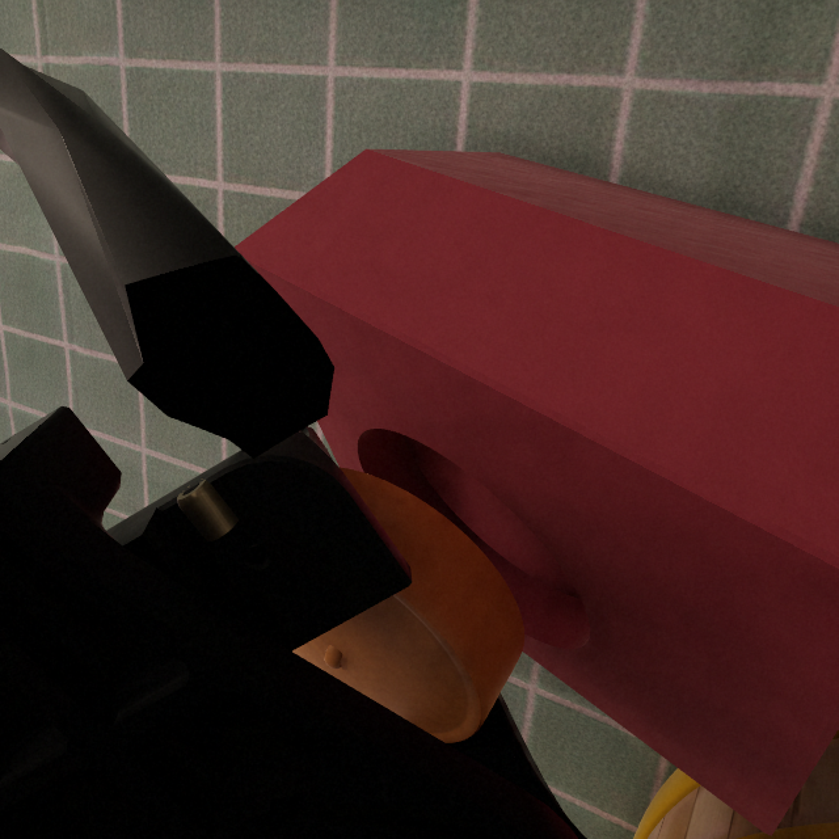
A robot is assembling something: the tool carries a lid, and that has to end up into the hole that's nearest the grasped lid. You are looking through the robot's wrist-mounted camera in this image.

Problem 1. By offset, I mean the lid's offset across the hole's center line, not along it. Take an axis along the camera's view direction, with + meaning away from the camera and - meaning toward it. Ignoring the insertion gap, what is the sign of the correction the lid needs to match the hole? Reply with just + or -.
+
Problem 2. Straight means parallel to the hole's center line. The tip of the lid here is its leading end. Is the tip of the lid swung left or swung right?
It's swung left.
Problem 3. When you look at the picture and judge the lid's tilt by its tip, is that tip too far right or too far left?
The tip is too far left.
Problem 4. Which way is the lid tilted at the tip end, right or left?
Left
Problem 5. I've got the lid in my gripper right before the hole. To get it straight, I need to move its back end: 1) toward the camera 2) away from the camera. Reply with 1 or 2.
2
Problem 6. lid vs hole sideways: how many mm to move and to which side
5.9 mm, right
